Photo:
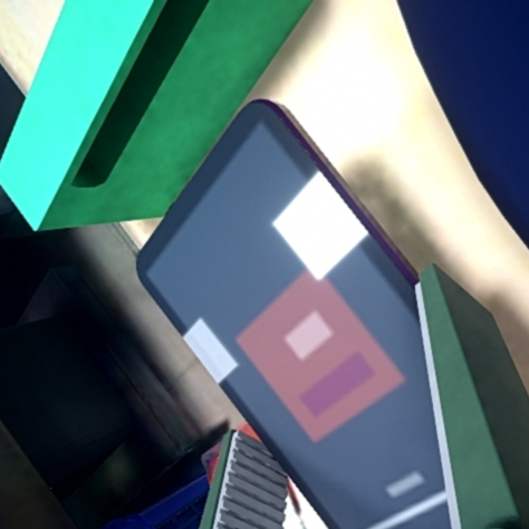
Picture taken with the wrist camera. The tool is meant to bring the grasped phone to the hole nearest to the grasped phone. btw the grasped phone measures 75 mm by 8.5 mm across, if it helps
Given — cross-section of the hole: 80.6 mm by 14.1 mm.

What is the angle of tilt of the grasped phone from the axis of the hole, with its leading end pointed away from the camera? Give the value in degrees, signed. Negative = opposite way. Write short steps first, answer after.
If it were straight, the grasped phone would be seen about 64° from end-on
It's seen about 65° from end-on
Its tail end leans 65 - 64 = 1° away from the camera, so its leading end points toward the camera
Answer: -1
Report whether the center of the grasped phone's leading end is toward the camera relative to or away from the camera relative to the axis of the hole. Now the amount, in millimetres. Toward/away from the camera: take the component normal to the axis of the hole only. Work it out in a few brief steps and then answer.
Leading end at [190, 185], hole at [136, 96]
Gap along the axis ≈ 36.0 mm
Pushed straight in, it lands at [120, 93]
Its miss has a component of 12.3 px toward the camera
Scale that way ≈ 2.22 px/mm
Offset = 12.3 / 2.22 = 5.5 mm
Answer: 5.5 mm toward
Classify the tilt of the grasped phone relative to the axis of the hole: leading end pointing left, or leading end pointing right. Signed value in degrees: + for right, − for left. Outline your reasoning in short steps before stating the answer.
Leading end at [190, 185]
50 mm back along its center line: [292, 317]
If it were straight, that would be at [290, 318]
The difference has a component of 1.8 px right
At about 3.4 px/mm, that's 1.8 / 3.4 = 0.5 mm
Its tail end leans asin(0.5 / 50) = 1° that way, so its leading end points left
Answer: -1
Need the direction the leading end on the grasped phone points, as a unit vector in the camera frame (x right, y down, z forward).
[-0.61, -0.79, 0.04]
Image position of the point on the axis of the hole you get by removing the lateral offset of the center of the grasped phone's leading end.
[204, 185]
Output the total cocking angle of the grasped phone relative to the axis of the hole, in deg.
1
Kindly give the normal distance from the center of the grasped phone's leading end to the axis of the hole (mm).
6.4
